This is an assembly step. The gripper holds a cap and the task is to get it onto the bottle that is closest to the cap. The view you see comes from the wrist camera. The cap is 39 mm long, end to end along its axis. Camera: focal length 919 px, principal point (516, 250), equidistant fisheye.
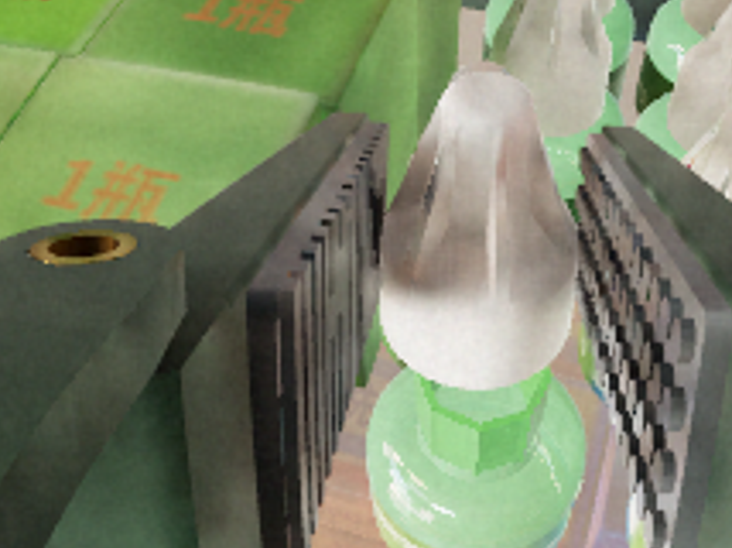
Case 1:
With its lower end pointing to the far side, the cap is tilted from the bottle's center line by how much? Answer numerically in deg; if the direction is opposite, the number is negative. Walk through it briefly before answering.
If it were straight, the cap would be seen about 34° from end-on
It's seen about 38° from end-on
Its rear end leans 38 - 34 = 4° to the far side, so its lower end points to the near side
=> -4
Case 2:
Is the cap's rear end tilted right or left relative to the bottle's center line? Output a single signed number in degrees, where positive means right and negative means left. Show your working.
Lower end at (476, 310)
30 mm back along its center line: (485, 153)
If it were straight, that would be at (487, 165)
The difference has a component of 3.1 px left
At about 8.54 px/mm, that's 3.1 / 8.54 = 0.4 mm
Its rear end leans asin(0.4 / 30) = 1° that way, so its lower end points right
=> -1
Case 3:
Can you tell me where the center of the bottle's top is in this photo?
(484, 370)
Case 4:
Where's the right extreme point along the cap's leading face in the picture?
(570, 318)
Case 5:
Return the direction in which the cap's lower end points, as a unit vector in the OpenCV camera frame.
[-0.07, 0.66, 0.74]
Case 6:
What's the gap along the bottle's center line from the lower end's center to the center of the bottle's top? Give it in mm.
16.5 mm
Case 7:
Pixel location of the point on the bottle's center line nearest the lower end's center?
(489, 311)
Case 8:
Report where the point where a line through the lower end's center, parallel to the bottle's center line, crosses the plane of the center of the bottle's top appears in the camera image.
(471, 369)
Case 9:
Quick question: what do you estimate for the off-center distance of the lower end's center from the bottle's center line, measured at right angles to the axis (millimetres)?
2.0 mm
